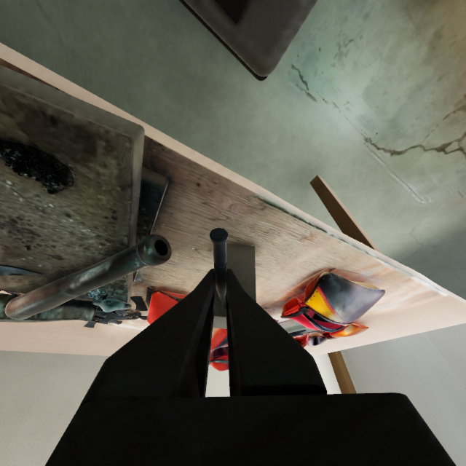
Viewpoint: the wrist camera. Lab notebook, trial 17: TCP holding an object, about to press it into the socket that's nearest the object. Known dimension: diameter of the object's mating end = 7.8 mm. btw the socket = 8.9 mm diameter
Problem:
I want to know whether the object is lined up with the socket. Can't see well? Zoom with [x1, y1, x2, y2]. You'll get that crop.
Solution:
[170, 260, 270, 360]
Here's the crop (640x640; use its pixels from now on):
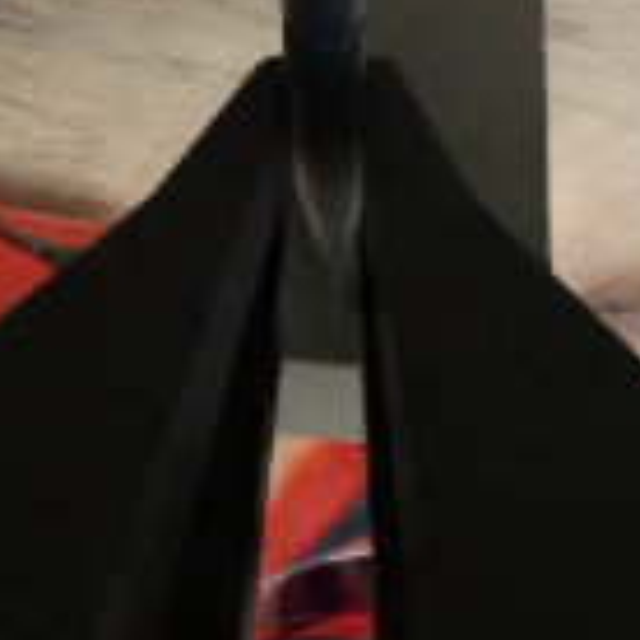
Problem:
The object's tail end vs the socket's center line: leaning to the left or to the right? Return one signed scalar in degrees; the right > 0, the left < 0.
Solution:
-2
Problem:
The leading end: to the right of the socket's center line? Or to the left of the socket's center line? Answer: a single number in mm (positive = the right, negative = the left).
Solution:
-4
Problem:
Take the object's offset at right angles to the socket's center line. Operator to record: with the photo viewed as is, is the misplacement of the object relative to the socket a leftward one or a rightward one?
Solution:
Leftward
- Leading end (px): [335, 252]
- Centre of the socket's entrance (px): [366, 280]
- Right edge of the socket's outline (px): [400, 281]
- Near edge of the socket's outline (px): [365, 315]
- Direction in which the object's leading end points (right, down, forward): [-0.02, 0.69, 0.72]
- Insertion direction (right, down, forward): [-0.05, 0.70, 0.72]
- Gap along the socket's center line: 10 mm
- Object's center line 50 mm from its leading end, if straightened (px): [340, 29]
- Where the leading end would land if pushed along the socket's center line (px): [334, 282]
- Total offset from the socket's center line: 4 mm
